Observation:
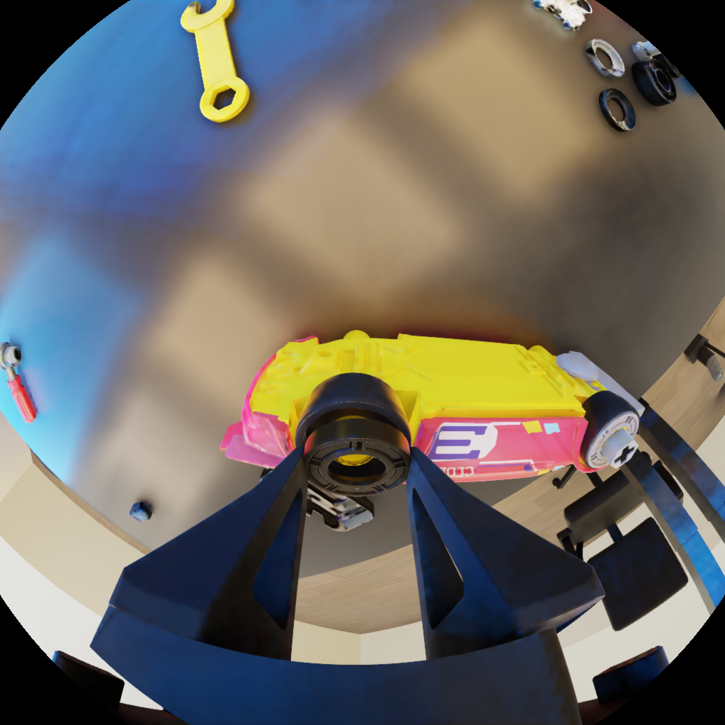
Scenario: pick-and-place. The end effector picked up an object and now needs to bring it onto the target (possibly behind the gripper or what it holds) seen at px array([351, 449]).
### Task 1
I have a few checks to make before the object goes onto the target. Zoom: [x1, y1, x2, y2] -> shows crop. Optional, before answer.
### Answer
[270, 380, 440, 550]
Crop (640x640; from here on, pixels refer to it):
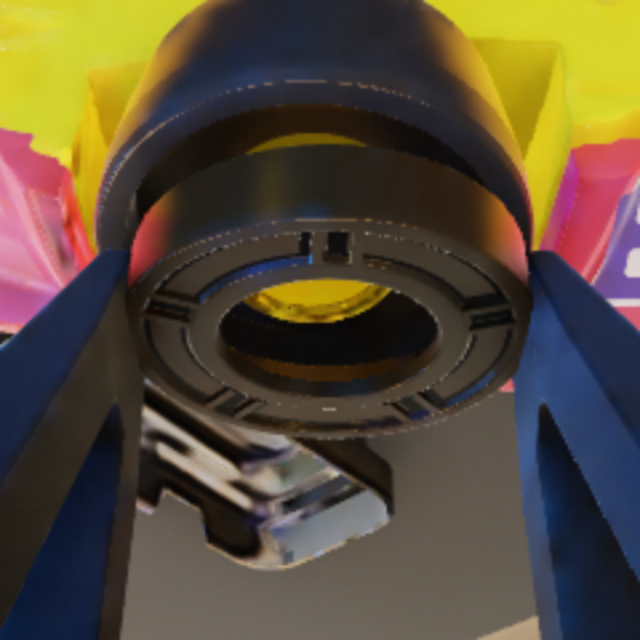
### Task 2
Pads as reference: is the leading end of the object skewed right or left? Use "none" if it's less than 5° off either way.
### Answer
none
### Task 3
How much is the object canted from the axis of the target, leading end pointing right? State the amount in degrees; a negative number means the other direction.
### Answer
-1
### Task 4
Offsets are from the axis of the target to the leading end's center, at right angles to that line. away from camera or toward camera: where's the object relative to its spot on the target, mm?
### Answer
toward camera, 4.9 mm
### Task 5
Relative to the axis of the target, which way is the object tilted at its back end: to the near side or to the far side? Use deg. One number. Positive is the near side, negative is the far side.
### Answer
-10
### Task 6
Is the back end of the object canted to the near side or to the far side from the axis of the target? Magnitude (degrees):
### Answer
10° to the far side
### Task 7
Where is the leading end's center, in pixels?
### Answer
[328, 272]
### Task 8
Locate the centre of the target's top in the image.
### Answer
[308, 260]
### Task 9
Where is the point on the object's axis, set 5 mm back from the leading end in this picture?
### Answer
[328, 314]
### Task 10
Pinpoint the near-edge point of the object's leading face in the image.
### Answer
[335, 141]
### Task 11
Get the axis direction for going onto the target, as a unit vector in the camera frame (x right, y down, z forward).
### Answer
[0.00, -0.45, 0.89]
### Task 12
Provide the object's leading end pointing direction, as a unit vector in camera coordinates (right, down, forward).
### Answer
[-0.01, -0.60, 0.80]
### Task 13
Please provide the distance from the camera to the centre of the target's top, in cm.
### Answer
11.9 cm
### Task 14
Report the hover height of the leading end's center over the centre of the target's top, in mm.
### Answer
6.8
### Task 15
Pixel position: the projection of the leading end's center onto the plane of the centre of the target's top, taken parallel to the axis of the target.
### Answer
[329, 227]
